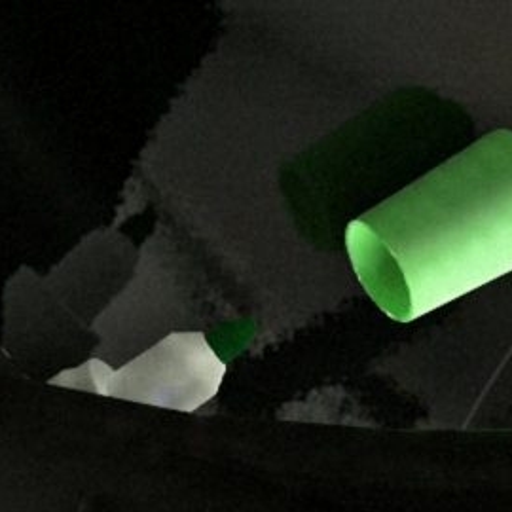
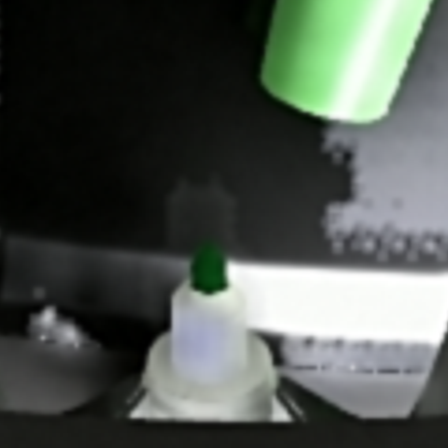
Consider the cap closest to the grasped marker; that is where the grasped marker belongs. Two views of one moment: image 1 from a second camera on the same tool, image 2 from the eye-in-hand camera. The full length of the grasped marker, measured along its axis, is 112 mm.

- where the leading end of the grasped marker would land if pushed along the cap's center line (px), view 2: (253, 95)
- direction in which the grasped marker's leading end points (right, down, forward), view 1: [0.80, -0.57, -0.18]

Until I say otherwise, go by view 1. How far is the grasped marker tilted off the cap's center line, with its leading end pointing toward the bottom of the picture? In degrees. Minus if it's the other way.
-5
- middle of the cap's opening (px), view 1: (378, 272)
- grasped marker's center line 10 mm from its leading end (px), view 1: (187, 368)
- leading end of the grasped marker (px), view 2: (208, 245)

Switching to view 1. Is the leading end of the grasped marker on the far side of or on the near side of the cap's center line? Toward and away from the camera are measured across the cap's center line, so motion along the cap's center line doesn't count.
near side

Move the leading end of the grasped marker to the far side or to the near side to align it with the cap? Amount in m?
0.0105 m to the far side
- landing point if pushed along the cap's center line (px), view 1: (397, 240)
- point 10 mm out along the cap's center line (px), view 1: (315, 307)

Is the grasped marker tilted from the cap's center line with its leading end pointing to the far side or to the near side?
near side
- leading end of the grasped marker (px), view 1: (254, 321)
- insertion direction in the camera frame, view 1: [0.87, -0.49, 0.09]
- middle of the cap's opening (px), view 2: (323, 92)
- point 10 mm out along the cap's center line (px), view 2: (301, 165)
